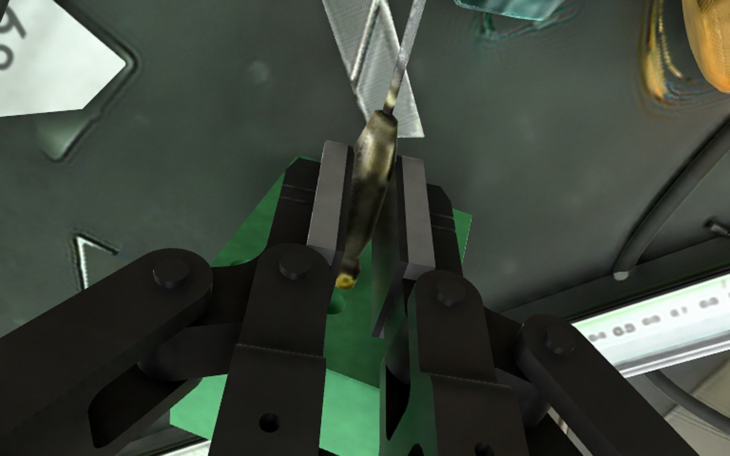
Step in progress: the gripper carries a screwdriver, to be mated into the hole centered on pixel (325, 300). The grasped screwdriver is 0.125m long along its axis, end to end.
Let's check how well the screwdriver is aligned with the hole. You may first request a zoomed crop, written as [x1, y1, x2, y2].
[250, 150, 430, 330]
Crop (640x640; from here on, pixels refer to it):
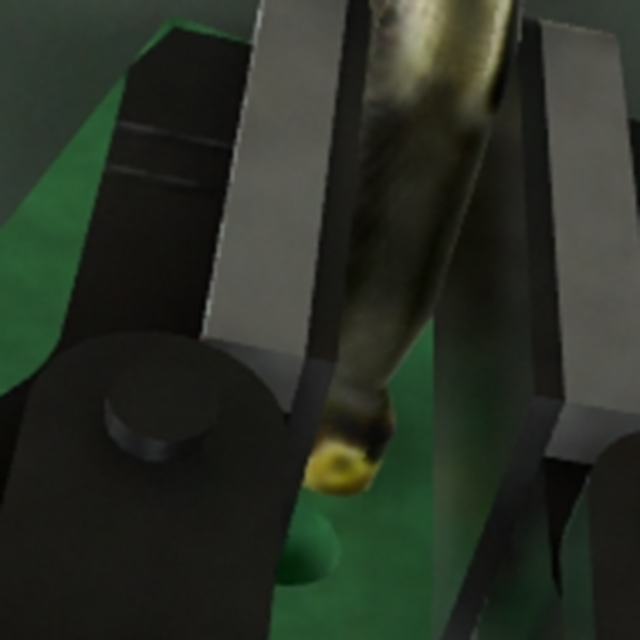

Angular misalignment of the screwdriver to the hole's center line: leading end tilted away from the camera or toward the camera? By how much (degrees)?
1.9° away

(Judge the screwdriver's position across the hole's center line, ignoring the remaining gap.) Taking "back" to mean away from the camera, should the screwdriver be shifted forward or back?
forward

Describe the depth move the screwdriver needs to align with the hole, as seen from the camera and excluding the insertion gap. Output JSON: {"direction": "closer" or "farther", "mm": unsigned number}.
{"direction": "closer", "mm": 8}

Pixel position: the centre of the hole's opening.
[267, 534]

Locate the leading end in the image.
[316, 464]

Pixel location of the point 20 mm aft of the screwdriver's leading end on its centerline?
[373, 265]

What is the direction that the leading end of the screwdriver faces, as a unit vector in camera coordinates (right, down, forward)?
[-0.22, 0.74, 0.64]

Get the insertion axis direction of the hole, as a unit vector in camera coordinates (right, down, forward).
[-0.22, 0.76, 0.61]

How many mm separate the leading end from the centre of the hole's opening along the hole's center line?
0 mm

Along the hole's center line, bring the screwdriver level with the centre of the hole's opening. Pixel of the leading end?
[315, 469]

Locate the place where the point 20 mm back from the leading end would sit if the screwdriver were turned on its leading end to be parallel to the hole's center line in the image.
[373, 258]
